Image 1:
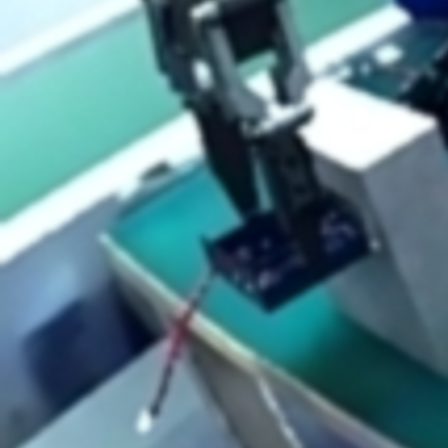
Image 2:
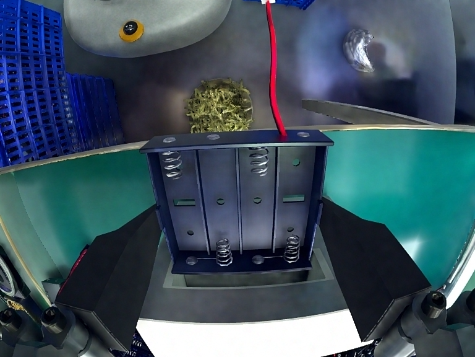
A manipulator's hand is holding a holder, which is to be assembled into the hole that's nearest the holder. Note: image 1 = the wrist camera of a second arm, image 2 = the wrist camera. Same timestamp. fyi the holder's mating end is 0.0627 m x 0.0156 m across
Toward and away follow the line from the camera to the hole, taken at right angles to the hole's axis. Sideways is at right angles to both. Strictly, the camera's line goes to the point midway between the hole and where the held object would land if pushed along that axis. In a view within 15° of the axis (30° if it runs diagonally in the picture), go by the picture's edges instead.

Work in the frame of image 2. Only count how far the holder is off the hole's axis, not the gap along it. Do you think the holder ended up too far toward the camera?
No
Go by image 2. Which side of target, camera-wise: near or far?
Far.
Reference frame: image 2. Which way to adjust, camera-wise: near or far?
Near.
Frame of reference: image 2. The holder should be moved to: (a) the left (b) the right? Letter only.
b
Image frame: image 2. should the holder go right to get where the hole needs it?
yes
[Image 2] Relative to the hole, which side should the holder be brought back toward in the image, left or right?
Right
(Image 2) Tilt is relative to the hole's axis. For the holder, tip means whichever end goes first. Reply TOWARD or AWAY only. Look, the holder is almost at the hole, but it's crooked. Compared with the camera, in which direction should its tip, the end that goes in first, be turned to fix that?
TOWARD
